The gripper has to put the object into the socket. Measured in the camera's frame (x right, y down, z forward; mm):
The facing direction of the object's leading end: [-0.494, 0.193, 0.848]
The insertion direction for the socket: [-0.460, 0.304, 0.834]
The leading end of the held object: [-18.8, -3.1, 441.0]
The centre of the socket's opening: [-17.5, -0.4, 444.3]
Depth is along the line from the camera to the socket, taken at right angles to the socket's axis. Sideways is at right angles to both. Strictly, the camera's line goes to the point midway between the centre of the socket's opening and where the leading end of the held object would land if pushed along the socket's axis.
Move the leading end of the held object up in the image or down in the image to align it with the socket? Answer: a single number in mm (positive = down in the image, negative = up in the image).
3

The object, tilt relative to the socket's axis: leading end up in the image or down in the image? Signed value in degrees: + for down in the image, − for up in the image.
-6

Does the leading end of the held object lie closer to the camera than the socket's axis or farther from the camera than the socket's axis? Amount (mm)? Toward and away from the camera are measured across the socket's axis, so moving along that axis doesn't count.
closer, 1 mm
